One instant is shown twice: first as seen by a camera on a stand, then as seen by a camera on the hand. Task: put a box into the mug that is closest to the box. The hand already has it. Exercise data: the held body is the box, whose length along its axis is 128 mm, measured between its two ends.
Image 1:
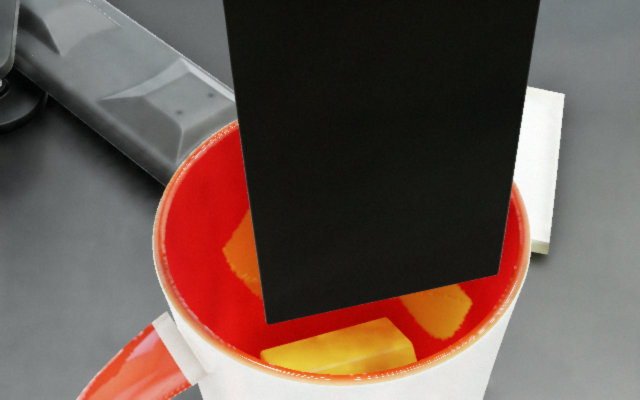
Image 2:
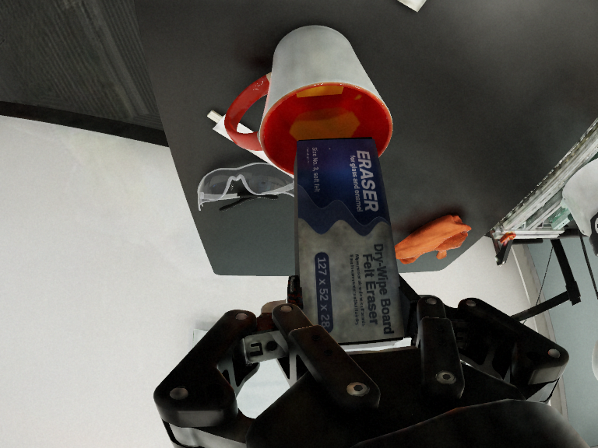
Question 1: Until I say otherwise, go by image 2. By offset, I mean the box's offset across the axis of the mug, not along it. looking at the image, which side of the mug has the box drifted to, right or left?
right
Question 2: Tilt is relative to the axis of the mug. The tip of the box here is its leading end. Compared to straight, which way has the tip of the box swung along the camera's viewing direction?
Toward the camera
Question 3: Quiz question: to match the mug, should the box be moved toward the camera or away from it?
Toward it
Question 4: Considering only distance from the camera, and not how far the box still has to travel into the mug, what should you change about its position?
Move it closer to the camera
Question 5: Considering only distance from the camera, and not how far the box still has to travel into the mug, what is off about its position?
It is too far from the camera
